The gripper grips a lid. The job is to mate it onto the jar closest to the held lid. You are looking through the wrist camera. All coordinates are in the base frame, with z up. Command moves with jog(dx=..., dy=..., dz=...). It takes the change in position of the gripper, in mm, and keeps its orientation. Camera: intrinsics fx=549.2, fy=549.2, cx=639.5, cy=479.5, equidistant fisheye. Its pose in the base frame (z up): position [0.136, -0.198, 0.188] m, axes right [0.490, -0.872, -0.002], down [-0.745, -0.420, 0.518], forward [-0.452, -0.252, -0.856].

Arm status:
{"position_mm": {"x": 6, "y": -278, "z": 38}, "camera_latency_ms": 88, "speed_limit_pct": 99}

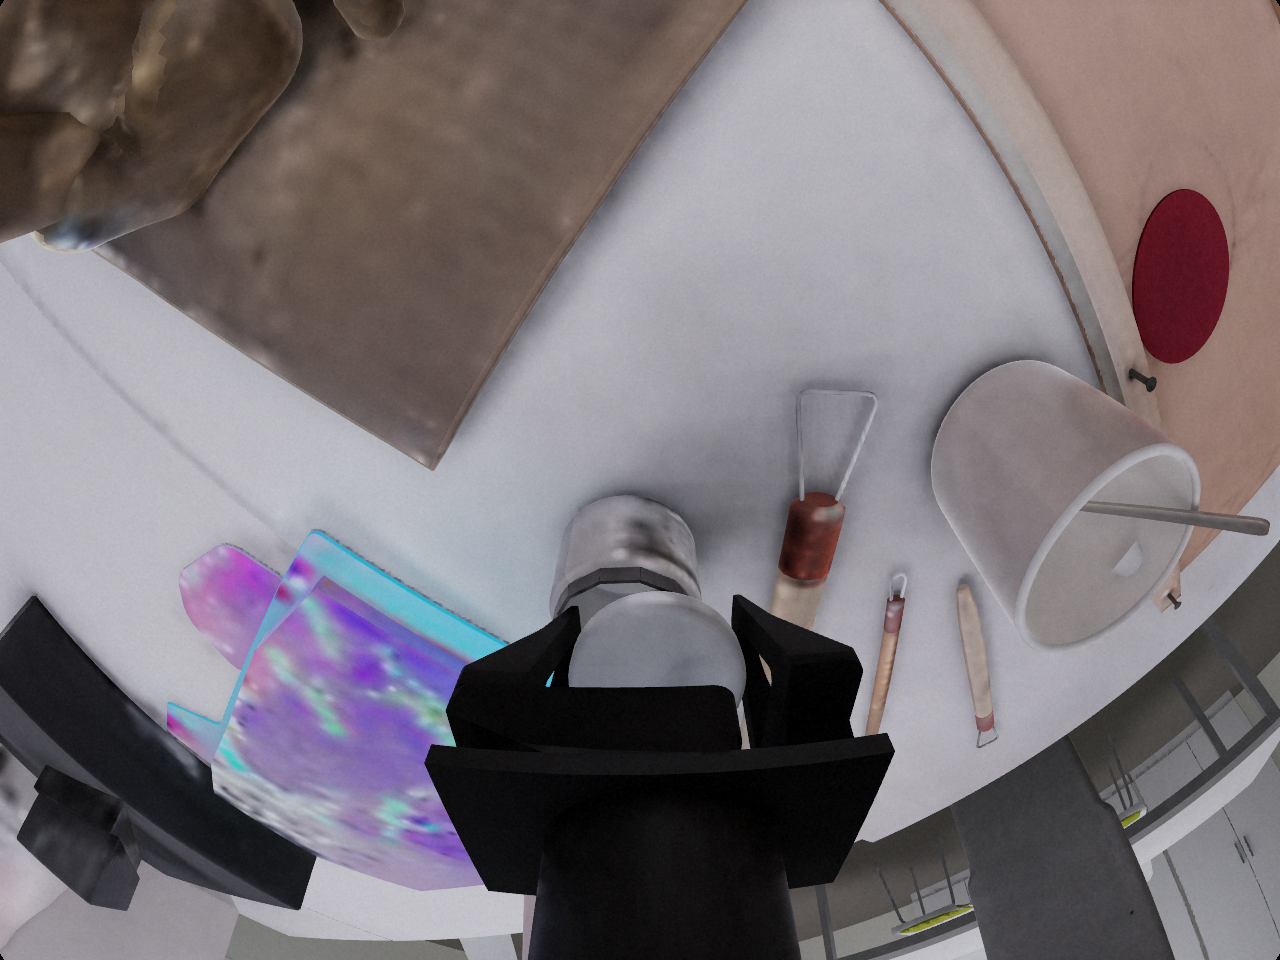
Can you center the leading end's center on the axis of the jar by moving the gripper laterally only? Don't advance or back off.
jog(dx=-4, dy=11, dz=0)
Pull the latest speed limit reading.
99%
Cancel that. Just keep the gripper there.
jog(dx=0, dy=0, dz=0)
